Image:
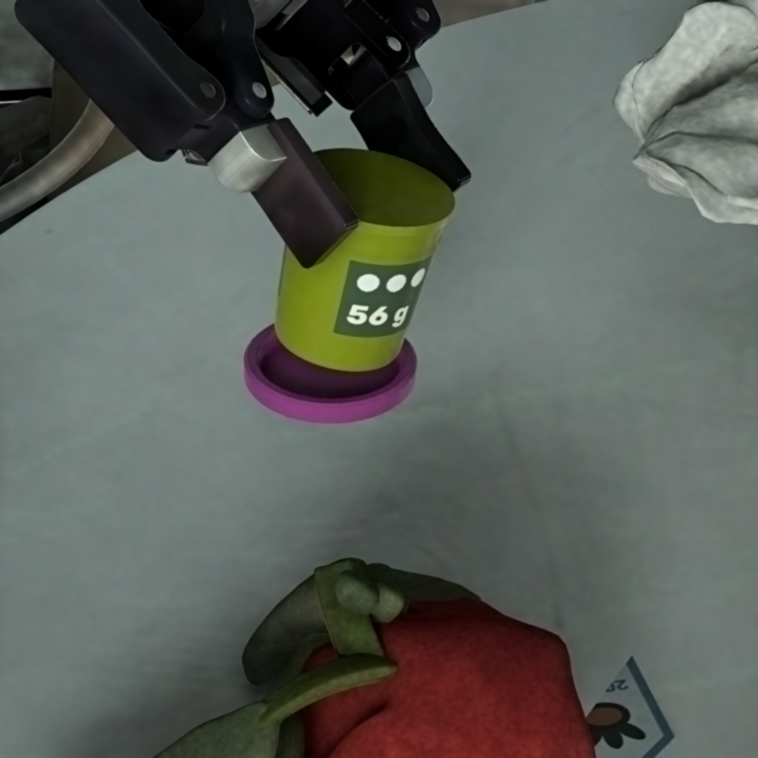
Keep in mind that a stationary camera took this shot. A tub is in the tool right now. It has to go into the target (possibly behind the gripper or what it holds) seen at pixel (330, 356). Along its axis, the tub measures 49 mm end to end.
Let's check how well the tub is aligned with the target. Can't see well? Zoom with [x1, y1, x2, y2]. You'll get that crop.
[140, 150, 490, 500]
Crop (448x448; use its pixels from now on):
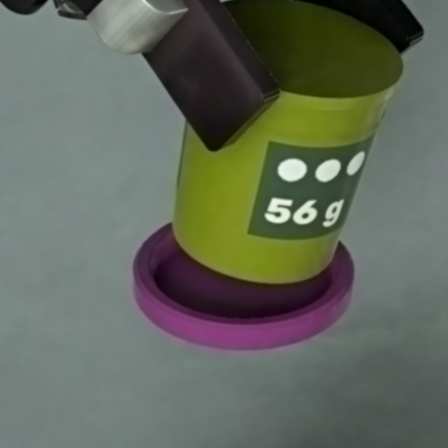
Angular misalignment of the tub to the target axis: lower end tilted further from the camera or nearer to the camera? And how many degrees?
4 deg nearer
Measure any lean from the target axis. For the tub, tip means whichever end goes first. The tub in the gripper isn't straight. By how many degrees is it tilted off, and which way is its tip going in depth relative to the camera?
4°, tip toward the camera
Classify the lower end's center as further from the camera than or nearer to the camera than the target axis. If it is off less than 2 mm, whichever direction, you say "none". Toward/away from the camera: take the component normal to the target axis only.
none
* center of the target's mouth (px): [243, 264]
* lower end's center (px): [251, 242]
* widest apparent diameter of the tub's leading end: 164 px
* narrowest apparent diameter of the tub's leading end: 78 px
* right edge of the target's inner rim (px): [337, 265]
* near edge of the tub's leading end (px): [252, 283]
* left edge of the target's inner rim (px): [149, 263]
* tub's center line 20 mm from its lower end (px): [268, 165]
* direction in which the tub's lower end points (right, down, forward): [-0.20, 0.85, 0.49]
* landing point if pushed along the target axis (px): [251, 267]
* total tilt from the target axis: 11 deg
